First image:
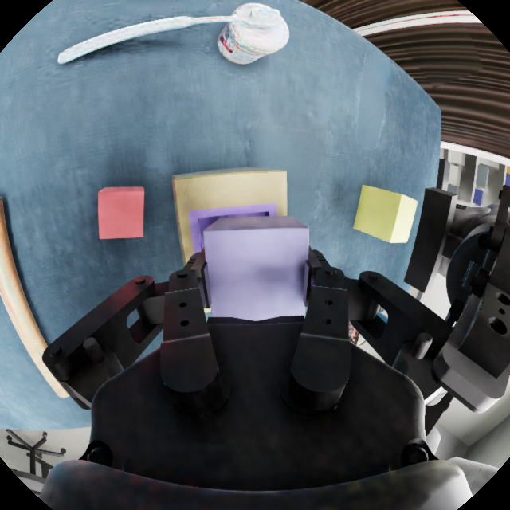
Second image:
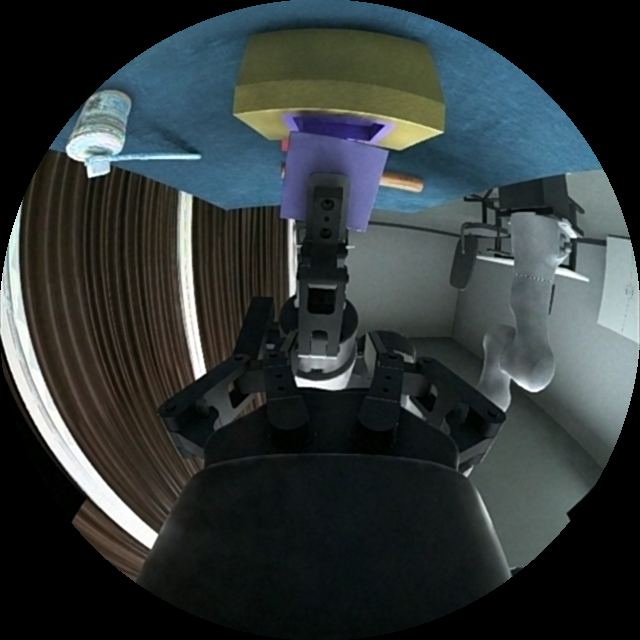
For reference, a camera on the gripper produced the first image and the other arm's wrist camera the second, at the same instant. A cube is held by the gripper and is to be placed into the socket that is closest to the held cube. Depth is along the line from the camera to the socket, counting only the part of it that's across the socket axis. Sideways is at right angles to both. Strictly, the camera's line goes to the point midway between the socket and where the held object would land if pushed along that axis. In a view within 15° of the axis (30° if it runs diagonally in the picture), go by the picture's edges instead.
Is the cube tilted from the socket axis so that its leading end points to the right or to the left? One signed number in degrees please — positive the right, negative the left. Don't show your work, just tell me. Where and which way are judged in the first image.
+8.7
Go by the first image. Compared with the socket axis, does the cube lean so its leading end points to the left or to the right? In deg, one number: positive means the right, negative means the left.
+8.7
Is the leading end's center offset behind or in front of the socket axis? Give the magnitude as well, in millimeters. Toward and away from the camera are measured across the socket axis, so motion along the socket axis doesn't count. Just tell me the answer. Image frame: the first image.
Behind, 5.2 mm
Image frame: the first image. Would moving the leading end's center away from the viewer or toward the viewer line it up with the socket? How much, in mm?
Toward, 5.2 mm
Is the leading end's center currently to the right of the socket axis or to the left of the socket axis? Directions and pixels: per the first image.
Right
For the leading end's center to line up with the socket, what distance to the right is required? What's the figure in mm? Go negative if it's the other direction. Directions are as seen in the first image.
-12.5
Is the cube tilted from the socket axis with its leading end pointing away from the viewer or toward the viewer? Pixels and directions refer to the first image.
Away
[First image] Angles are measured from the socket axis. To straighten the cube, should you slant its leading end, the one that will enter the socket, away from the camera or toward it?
toward
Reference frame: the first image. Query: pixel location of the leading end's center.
(257, 251)
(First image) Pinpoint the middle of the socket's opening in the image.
(236, 248)
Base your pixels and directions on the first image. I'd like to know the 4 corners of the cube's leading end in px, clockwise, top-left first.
(219, 217), (293, 215), (291, 283), (224, 285)
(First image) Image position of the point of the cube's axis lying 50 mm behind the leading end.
(257, 279)
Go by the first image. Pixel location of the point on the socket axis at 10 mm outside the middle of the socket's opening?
(238, 253)
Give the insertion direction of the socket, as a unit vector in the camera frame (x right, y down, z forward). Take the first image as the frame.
[-0.20, -0.38, 0.90]
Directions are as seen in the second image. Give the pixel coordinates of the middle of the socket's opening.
(337, 129)
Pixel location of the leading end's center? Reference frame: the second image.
(338, 138)
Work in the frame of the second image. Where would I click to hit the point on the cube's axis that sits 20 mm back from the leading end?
(332, 168)
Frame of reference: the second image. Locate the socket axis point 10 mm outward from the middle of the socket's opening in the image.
(336, 142)
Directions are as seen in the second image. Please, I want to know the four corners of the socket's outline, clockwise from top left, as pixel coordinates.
(292, 117), (385, 125), (369, 141), (302, 136)
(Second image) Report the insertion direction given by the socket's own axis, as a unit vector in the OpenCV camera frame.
[0.06, -0.83, -0.56]
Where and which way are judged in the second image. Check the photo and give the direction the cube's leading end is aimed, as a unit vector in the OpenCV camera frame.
[0.17, -0.68, -0.71]
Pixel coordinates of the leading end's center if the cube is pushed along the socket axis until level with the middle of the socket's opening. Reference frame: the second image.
(339, 124)
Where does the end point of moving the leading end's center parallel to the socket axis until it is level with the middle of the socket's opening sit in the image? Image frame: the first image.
(254, 247)
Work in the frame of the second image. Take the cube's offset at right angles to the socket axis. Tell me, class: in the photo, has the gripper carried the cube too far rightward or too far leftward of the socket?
It has carried it too far rightward.
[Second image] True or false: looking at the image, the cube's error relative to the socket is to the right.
True
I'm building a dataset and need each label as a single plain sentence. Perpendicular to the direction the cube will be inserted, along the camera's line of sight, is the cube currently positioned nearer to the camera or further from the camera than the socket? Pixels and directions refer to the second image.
It is positioned nearer to the camera.
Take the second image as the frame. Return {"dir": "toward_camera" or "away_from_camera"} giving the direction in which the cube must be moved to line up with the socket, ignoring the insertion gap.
{"dir": "away_from_camera"}
